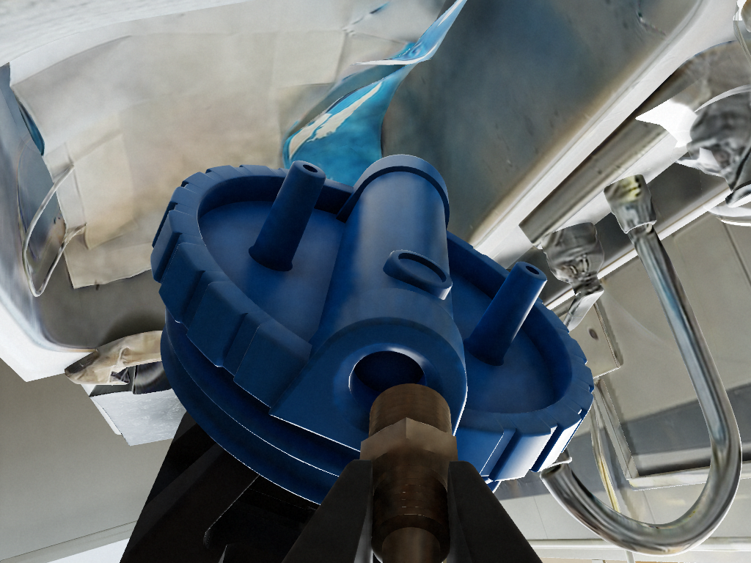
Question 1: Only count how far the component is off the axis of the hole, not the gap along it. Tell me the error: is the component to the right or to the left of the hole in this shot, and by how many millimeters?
To the right, 4.1 millimeters
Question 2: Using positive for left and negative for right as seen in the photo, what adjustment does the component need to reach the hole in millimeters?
+4.1 mm
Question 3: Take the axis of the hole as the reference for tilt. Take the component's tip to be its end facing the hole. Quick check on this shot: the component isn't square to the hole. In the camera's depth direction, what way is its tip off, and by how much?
Toward the camera, 3.9°
